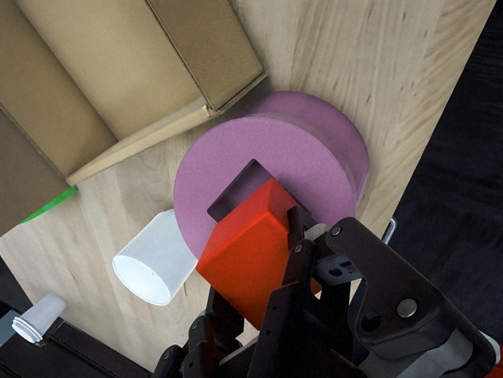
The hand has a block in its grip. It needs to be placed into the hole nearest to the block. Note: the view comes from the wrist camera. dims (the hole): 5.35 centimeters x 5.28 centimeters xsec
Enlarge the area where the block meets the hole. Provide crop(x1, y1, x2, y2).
crop(140, 100, 410, 370)
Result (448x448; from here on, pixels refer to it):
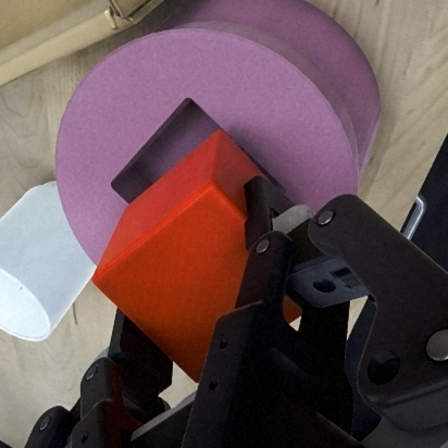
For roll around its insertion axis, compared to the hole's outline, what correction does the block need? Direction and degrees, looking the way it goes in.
Counterclockwise 7°
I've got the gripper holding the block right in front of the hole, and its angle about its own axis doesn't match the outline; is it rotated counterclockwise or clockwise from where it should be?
It's rotated 7° clockwise from where it should be.
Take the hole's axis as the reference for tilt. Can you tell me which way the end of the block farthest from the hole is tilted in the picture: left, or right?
Right
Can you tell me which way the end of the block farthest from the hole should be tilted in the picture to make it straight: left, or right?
Left
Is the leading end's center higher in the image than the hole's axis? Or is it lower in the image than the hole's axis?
Lower
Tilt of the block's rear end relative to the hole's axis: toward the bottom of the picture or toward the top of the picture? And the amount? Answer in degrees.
1° down
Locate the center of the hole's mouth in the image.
[194, 187]
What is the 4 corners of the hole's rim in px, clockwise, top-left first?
[187, 95], [288, 190], [199, 271], [108, 184]
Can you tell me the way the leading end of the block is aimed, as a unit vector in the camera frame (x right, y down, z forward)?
[0.11, -0.32, 0.94]
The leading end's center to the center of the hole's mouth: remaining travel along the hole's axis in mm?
8 mm
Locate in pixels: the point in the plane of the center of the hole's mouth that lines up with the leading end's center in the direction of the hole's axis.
[220, 207]
